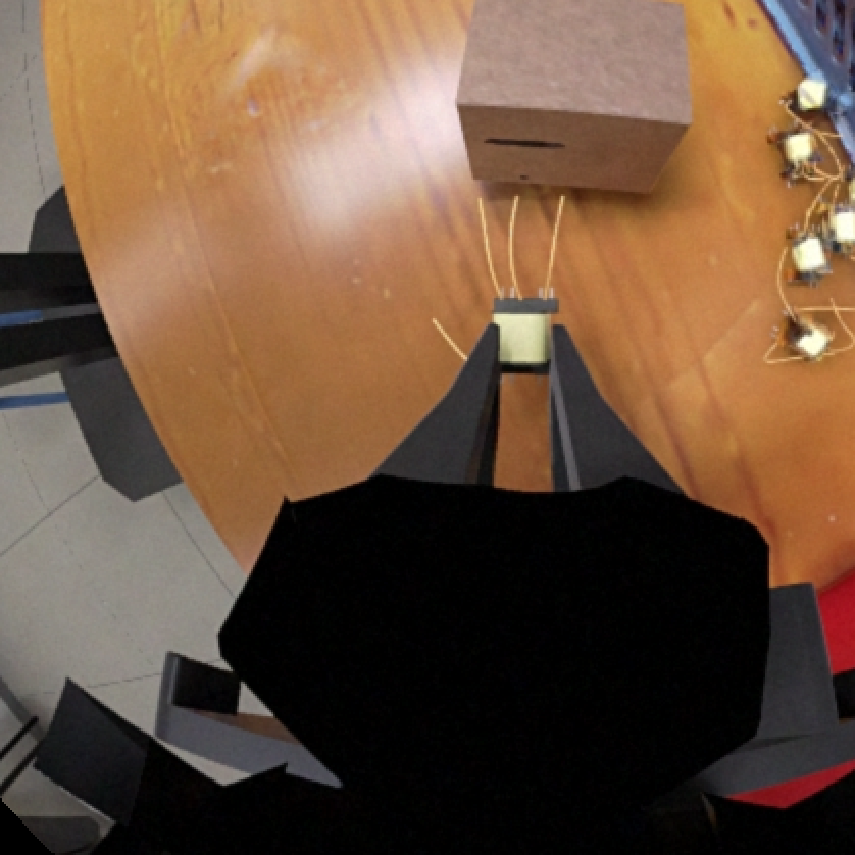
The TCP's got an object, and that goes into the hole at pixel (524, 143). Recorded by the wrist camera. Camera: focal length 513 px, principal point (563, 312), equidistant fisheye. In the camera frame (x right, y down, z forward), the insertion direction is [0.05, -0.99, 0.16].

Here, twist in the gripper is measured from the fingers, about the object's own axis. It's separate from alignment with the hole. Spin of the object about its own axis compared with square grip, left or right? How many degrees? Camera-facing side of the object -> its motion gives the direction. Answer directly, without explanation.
11 deg left
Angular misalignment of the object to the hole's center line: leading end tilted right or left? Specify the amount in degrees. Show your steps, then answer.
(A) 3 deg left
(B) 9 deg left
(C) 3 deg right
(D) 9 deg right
Leading end at (520, 196)
30 mm back along its center line: (518, 312)
If it were straight, that would be at (511, 311)
The difference has a component of 7.0 px right
At about 4.01 px/mm, that's 7.0 / 4.01 = 1.7 mm
Its tail end leans asin(1.7 / 30) = 3° that way, so its leading end points left
Final answer: A
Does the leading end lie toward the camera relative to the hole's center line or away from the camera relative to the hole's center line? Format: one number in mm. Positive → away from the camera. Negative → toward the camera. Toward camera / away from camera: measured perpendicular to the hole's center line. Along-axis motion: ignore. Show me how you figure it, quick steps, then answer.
Leading end at (520, 196), hole at (524, 143)
Gap along the axis ≈ 20.9 mm
Pushed straight in, it lands at (527, 126)
Its miss has a component of 16.7 px toward the camera
Scale that way ≈ 1.68 px/mm
Offset = 16.7 / 1.68 = 9.9 mm
Final answer: -9.9
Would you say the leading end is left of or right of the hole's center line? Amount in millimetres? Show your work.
Leading end at (520, 196), hole at (524, 143)
Gap along the axis ≈ 20.9 mm
Pushed straight in, it lands at (527, 126)
Its miss has a component of 1.2 px right
Scale that way ≈ 3.56 px/mm
Offset = 1.2 / 3.56 = 0.3 mm
Final answer: 0.3 mm right
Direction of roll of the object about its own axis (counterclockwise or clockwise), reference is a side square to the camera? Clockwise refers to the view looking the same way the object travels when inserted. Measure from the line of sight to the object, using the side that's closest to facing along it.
Counterclockwise
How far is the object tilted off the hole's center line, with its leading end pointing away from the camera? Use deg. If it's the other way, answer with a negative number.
-9
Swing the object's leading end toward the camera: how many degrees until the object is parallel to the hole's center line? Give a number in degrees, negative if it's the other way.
-9
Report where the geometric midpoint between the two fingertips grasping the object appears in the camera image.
(526, 340)
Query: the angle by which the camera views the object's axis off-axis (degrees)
77
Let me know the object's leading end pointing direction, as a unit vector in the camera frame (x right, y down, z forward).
[0.01, -1.00, 0.00]
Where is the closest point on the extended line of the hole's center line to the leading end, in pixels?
(518, 209)
